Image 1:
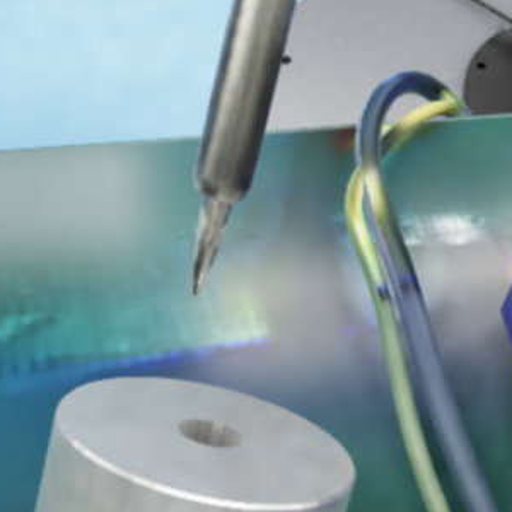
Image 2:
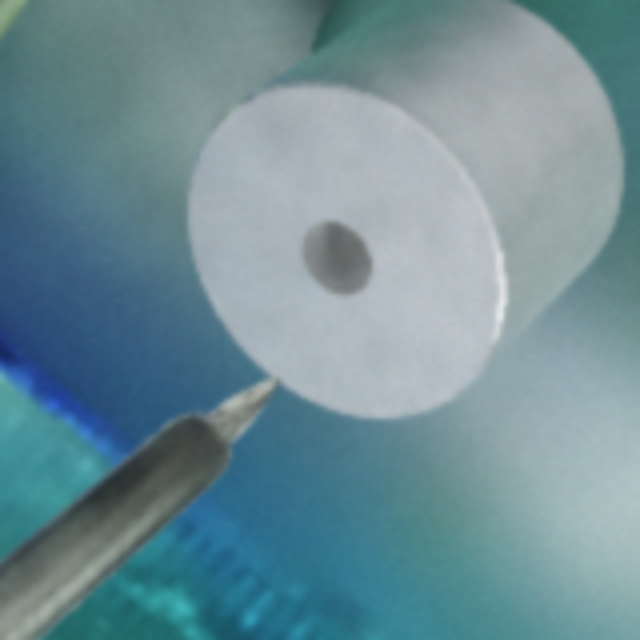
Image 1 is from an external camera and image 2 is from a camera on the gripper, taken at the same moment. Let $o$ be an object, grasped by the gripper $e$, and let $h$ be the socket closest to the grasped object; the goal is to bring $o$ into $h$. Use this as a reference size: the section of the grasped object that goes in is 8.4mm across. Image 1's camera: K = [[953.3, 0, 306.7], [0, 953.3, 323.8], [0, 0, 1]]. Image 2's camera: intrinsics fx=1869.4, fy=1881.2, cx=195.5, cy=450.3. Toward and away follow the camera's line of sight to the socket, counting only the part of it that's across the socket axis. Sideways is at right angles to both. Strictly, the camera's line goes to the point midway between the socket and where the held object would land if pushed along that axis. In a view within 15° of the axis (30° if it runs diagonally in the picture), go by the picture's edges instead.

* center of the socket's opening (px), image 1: (210, 433)
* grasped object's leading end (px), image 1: (195, 294)
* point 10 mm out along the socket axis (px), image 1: (225, 371)
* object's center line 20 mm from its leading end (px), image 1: (227, 159)
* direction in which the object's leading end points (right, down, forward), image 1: [-0.25, 0.95, 0.20]
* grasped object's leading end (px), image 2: (276, 380)
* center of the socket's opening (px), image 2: (336, 258)
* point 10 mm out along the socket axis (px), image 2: (296, 292)
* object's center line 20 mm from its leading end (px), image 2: (180, 462)
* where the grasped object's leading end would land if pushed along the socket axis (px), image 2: (360, 307)
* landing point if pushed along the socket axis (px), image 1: (165, 422)
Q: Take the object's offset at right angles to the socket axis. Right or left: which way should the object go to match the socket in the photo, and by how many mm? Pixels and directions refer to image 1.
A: Right, 7 mm
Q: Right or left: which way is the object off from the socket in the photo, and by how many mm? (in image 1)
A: Left, 7 mm
